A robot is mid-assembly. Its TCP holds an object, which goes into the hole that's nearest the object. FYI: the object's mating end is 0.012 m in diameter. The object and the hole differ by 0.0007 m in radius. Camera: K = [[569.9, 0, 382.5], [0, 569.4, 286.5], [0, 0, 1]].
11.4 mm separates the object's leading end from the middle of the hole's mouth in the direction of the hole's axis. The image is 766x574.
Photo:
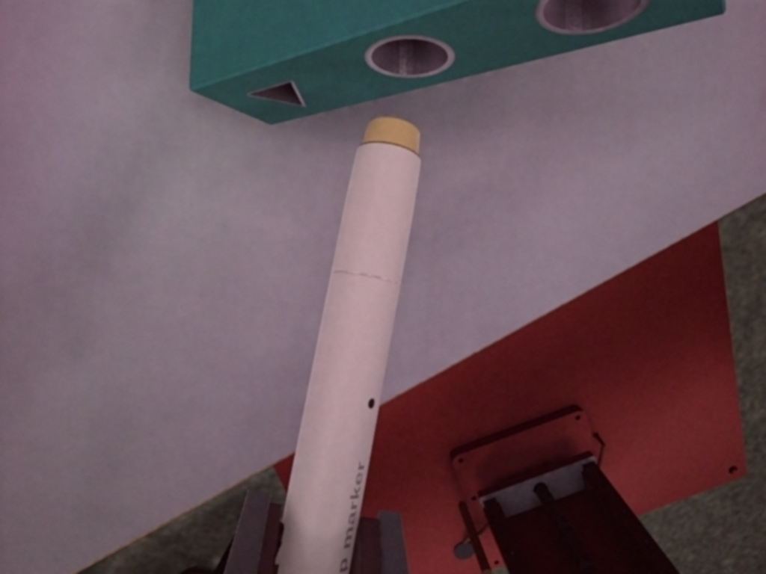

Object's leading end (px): [394, 127]
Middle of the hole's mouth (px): [409, 58]
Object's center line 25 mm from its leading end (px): [368, 263]
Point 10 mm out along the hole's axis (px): [408, 113]

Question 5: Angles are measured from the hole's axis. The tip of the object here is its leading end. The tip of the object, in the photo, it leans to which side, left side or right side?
right

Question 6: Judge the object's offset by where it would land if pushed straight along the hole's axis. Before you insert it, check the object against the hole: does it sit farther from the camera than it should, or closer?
Farther

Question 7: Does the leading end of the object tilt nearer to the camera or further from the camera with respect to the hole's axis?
Further

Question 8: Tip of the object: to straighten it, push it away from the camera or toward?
Toward
